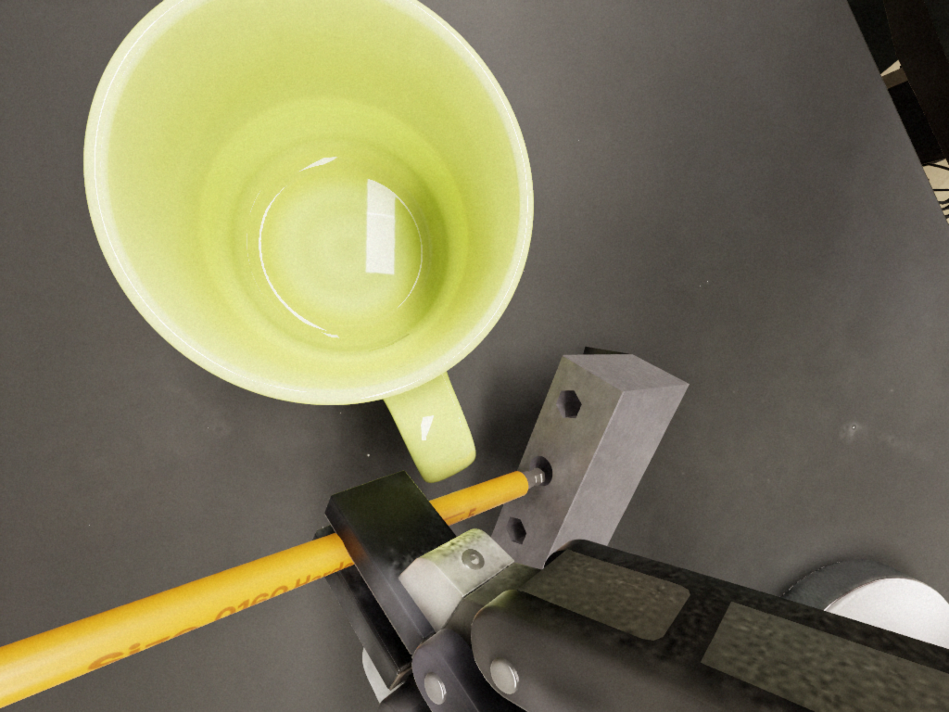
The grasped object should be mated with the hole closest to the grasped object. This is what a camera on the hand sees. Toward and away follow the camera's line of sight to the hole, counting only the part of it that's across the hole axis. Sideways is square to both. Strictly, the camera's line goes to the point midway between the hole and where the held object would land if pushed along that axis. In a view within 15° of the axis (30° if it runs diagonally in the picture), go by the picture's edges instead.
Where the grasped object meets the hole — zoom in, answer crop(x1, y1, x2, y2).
crop(480, 420, 580, 520)
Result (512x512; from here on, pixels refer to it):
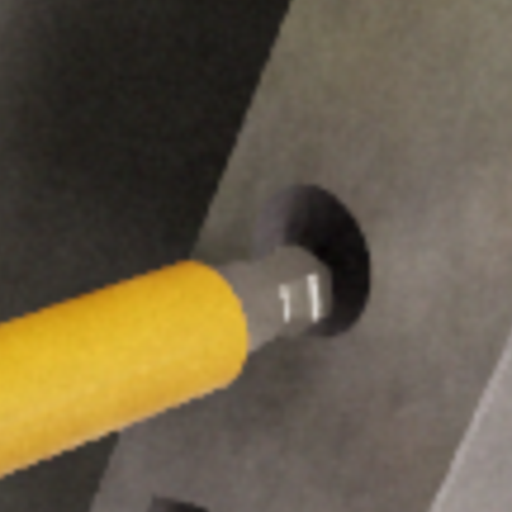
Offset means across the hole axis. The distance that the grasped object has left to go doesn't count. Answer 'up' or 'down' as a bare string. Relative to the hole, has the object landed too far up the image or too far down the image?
down
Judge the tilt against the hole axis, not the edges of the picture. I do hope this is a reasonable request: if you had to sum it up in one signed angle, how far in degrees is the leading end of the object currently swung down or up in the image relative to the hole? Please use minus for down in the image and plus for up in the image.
+3°
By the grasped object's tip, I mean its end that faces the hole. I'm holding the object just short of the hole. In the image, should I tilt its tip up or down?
Down
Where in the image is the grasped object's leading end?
x=309, y=282
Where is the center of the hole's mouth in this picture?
x=310, y=260
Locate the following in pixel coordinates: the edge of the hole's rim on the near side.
x=366, y=244
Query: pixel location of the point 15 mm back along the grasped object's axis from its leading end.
x=159, y=339
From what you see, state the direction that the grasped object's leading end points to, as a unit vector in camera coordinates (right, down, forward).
[0.72, -0.05, 0.70]
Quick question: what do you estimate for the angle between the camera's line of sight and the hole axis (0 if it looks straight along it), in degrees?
41°
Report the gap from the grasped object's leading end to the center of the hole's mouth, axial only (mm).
0.5 mm
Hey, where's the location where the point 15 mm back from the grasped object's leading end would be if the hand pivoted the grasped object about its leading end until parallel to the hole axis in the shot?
x=153, y=327
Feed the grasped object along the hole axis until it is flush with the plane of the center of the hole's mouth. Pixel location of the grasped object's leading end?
x=314, y=281
